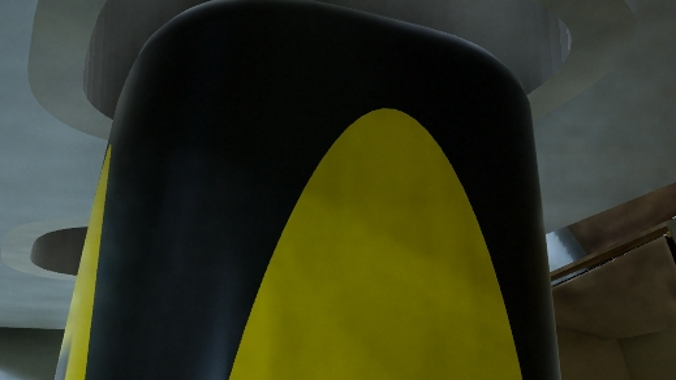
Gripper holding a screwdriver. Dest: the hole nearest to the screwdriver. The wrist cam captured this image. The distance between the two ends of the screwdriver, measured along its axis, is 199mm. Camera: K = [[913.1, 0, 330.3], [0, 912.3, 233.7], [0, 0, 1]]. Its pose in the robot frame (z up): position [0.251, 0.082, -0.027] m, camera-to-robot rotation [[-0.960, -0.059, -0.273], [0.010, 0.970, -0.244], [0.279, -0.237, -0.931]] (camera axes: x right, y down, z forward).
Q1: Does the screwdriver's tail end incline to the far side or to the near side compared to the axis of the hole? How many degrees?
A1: Near side, 2°
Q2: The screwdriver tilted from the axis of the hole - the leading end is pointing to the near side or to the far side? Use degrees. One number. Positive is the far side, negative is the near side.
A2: 2
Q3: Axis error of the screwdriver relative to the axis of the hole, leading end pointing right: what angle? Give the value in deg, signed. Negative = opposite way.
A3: 4
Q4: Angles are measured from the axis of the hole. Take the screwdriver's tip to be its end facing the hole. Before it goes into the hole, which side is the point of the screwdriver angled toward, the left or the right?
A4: It's angled toward the right.
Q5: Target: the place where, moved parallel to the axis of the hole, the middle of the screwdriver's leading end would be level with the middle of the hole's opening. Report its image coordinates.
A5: x=318, y=65
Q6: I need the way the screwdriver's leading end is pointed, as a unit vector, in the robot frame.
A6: [-0.07, -1.00, -0.02]
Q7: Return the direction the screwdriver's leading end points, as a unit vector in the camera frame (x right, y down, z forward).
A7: [0.05, -0.96, 0.28]
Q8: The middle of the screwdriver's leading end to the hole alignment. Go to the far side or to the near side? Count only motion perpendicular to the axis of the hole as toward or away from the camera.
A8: Far side
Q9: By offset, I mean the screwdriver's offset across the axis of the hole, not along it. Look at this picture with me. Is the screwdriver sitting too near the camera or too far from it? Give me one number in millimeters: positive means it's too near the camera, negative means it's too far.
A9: +2.0 mm
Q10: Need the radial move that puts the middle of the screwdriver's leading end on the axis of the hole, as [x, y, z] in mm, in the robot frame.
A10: [-0.4, 0.0, -2.0]
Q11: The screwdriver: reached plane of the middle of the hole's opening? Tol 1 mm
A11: Yes
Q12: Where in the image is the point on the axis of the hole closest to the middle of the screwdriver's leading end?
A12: x=315, y=82
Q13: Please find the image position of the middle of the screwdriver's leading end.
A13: x=318, y=68
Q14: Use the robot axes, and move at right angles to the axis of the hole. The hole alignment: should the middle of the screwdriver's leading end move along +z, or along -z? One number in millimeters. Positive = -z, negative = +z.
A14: 2.0
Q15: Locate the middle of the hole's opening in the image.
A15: x=315, y=79
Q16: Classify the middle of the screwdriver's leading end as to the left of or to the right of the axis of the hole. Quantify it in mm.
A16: Right, 0.1 mm
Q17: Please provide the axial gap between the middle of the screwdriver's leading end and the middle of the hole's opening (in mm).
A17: 0.2 mm
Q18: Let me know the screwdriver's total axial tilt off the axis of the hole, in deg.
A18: 4°
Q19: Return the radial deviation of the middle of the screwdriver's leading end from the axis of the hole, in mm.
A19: 2.0 mm
